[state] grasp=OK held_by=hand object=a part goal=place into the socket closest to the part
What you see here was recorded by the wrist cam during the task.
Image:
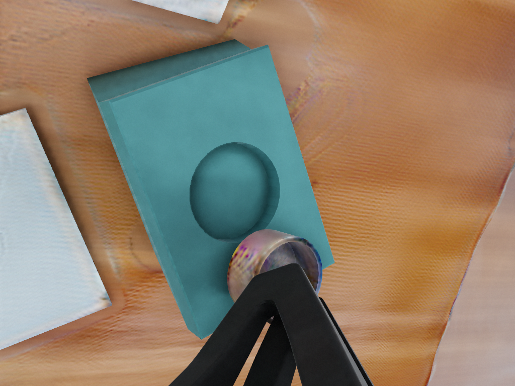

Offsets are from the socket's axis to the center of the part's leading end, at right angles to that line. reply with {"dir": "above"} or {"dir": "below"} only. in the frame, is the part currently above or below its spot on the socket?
{"dir": "below"}
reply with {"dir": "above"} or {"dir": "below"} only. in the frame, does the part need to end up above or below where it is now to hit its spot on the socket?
{"dir": "above"}
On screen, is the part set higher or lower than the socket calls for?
lower
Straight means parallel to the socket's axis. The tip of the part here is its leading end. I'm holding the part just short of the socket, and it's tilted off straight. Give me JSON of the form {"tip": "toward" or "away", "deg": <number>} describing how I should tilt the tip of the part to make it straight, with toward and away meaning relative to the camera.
{"tip": "away", "deg": 8}
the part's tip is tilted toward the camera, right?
yes
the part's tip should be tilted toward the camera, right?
no
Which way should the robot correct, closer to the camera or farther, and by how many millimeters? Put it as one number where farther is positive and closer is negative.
-12.4 mm
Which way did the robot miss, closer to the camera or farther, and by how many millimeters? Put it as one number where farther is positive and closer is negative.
+12.4 mm
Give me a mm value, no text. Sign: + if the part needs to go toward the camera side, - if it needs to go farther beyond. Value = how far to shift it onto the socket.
12.4
